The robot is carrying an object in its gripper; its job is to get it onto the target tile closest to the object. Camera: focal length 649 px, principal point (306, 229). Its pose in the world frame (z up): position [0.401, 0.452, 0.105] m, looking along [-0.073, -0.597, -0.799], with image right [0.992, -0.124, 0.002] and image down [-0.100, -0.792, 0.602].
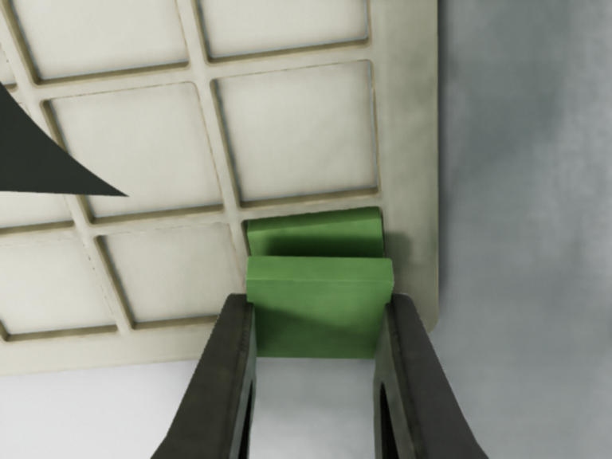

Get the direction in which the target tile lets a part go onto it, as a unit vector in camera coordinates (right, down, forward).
[0.00, -0.60, 0.80]
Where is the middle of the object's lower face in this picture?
(317, 299)
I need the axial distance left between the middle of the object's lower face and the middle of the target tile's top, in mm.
6 mm
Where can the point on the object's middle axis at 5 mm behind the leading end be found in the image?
(317, 321)
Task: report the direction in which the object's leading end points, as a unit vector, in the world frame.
[0.03, 0.18, -0.98]
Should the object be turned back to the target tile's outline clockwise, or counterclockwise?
counterclockwise
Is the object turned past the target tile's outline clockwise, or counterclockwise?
clockwise
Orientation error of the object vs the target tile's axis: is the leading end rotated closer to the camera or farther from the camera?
Closer
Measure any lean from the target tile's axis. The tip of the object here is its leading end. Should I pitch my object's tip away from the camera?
Yes.
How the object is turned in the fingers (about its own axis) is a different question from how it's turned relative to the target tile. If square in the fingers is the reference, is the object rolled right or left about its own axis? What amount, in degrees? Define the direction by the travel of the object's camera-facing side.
Left, 1°
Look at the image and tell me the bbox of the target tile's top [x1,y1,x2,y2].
[245, 218, 388, 327]
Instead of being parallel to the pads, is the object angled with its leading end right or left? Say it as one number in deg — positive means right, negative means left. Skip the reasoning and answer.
0
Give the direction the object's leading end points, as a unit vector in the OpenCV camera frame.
[0.01, -0.74, 0.67]
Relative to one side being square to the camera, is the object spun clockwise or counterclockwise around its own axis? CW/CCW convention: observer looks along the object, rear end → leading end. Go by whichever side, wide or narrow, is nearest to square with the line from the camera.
Clockwise
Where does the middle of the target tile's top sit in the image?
(320, 276)
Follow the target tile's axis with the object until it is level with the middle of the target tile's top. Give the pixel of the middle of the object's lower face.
(316, 276)
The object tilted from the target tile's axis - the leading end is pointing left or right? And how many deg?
Right, 1°
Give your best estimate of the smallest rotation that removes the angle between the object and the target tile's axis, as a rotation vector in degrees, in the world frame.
[-11, 2, 0]
